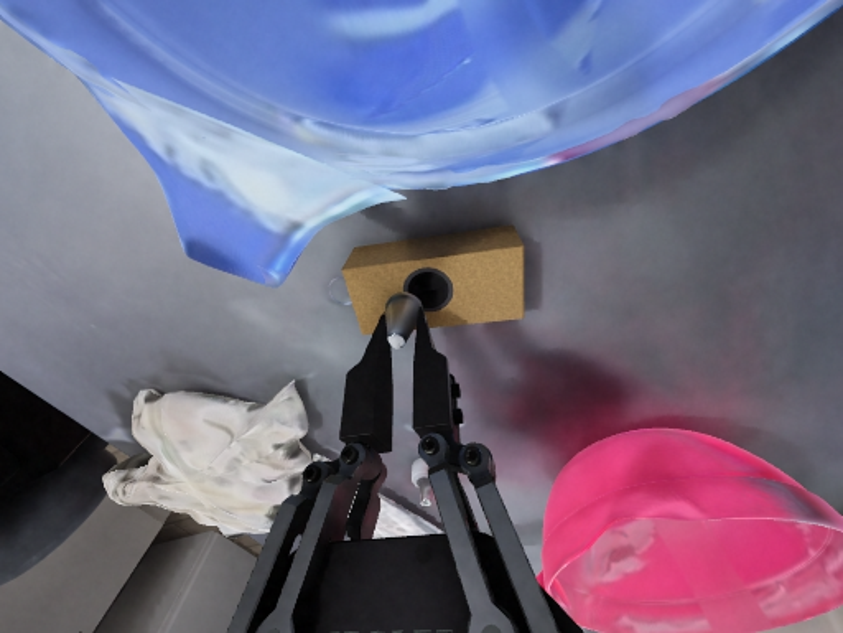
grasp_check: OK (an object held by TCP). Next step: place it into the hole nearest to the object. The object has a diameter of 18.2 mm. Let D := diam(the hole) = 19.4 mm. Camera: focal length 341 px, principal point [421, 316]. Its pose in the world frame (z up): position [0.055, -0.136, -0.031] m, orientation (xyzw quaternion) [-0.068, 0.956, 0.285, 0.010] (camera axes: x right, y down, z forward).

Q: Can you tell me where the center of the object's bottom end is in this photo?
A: [404, 309]

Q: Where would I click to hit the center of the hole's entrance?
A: [428, 290]

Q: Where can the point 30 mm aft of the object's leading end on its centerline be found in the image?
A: [396, 343]

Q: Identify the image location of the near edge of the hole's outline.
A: [431, 272]

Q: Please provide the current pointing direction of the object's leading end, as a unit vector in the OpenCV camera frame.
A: [0.07, -0.47, 0.88]

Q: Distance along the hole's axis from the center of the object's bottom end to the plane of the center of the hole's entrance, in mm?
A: 2.4 mm

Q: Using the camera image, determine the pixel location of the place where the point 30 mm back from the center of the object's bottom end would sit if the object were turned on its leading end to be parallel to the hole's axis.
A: [396, 348]

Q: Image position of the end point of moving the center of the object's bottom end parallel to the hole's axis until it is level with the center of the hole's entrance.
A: [404, 306]

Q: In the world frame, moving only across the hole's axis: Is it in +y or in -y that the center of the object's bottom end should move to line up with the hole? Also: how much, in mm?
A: -y, 10.6 mm

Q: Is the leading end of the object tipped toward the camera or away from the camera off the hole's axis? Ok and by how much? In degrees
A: Away, 4.9 degrees

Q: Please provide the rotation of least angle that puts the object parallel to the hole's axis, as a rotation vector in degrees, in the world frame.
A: [-5, -1, 0]

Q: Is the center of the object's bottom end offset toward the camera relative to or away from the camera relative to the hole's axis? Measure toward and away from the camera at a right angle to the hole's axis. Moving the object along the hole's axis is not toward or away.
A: Away

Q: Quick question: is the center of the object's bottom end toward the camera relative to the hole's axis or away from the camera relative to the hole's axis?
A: Away

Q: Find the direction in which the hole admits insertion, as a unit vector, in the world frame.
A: [0.00, 0.00, -1.00]

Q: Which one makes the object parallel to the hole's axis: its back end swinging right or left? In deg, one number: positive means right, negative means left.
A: 1.1

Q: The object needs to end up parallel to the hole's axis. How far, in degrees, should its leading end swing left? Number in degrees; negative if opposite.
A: 1.1
